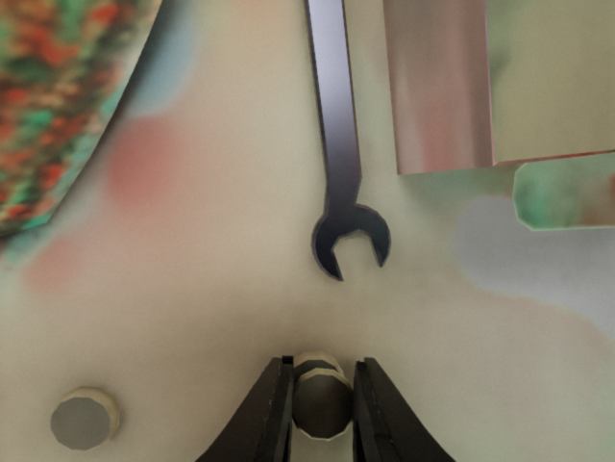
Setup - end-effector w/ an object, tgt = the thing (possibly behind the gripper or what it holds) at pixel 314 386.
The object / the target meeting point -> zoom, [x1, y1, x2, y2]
[250, 332, 380, 462]
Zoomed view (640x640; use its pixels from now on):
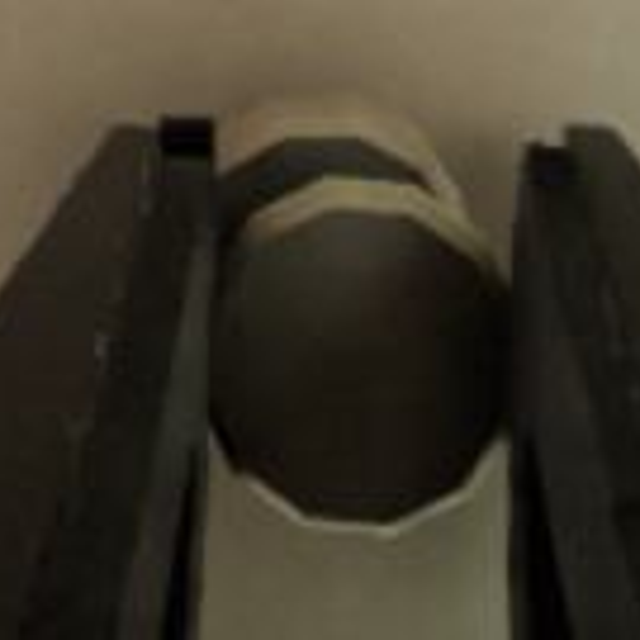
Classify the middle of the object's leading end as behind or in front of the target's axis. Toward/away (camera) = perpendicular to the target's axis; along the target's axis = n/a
behind
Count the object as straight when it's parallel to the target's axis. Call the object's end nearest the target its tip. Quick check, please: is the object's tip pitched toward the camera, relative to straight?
No
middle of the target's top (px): (318, 267)
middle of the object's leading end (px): (358, 336)
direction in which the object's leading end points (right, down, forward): [0.03, 0.14, 0.99]
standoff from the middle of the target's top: 3.6 mm
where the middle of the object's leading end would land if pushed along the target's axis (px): (350, 299)
